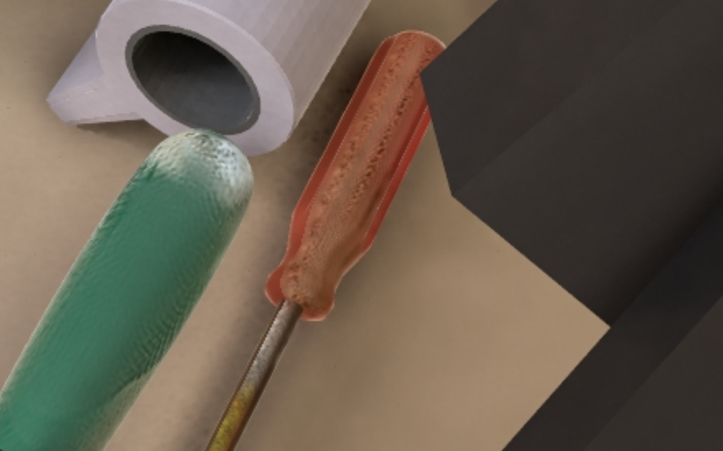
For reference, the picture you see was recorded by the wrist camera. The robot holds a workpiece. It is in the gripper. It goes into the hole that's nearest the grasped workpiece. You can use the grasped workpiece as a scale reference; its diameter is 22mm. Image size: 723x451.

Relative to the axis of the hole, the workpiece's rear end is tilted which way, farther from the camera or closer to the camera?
Farther
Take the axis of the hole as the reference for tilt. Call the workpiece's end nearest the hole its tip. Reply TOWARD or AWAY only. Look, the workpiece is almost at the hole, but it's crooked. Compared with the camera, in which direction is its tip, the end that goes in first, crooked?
TOWARD
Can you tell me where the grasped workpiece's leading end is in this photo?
(222, 143)
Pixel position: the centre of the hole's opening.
(191, 82)
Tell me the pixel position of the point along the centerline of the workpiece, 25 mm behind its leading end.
(155, 252)
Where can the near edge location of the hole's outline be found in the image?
(212, 46)
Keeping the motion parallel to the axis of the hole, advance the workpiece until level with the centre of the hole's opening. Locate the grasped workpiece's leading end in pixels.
(241, 113)
